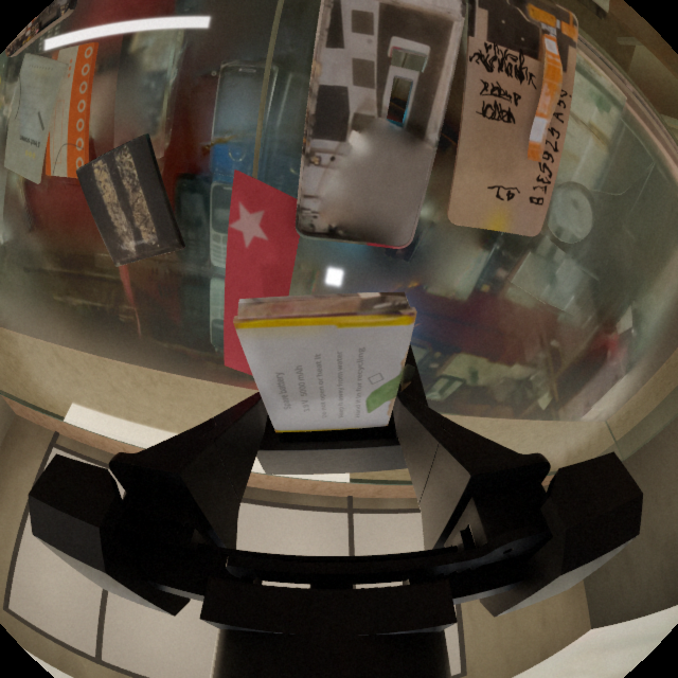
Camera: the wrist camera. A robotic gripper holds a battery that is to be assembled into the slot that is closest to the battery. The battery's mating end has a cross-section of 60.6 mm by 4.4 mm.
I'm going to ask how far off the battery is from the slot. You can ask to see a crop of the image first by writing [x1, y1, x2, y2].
[210, 230, 440, 460]
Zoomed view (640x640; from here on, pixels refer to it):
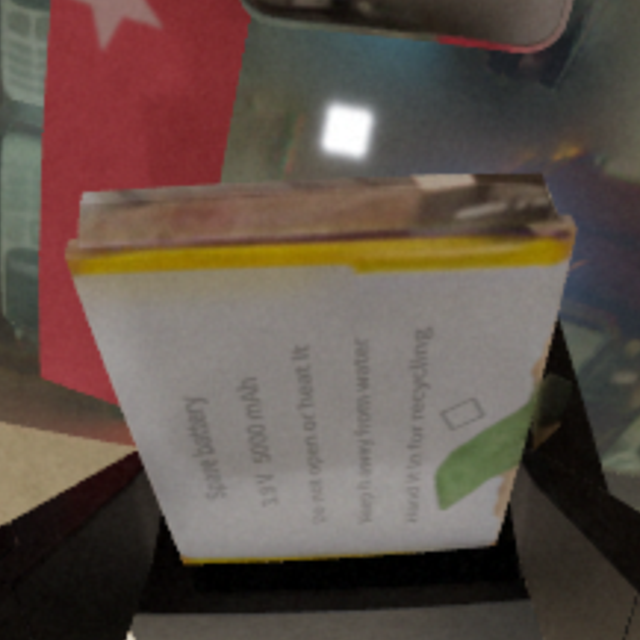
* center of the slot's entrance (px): [362, 568]
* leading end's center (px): [339, 550]
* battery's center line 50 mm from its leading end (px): [328, 398]
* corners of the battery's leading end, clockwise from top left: [188, 546], [488, 530], [491, 549], [187, 566]
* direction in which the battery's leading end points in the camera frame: [0.01, 0.68, 0.74]
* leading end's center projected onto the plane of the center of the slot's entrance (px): [339, 555]
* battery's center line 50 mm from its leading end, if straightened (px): [331, 376]

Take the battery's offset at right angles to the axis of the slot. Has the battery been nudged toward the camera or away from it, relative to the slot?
Away from it

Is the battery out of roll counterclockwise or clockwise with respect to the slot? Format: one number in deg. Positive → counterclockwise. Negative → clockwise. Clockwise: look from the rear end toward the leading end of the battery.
0.8

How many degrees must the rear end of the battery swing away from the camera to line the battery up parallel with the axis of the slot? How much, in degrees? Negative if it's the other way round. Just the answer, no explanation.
4.5
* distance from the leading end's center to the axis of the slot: 5 mm
